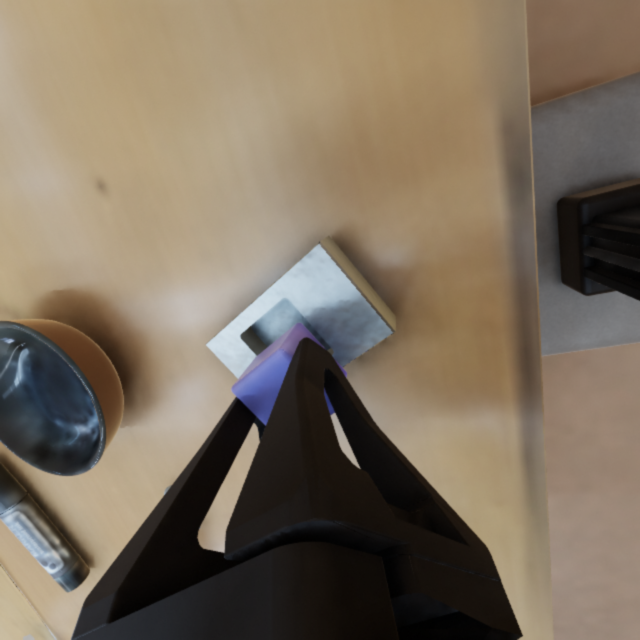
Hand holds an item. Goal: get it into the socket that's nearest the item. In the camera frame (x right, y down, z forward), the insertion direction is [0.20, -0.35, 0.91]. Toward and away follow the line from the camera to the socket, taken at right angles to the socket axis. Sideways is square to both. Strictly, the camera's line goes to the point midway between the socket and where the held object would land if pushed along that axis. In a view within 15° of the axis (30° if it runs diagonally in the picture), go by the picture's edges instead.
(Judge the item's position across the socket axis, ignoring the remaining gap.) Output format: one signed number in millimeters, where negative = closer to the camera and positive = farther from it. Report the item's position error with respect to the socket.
2.6

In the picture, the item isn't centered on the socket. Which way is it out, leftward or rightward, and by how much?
Rightward, 10.1 mm

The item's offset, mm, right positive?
10.1 mm

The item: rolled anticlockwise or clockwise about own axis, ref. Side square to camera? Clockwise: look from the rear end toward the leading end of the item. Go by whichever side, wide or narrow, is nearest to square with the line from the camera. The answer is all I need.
Clockwise

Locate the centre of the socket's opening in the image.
(285, 344)

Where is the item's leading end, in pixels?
(300, 365)

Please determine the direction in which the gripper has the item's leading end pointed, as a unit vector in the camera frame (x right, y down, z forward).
[0.19, -0.35, 0.92]

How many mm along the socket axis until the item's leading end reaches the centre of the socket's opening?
3.7 mm

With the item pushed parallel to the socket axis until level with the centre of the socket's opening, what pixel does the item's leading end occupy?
(302, 361)

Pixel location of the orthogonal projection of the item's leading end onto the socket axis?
(283, 348)
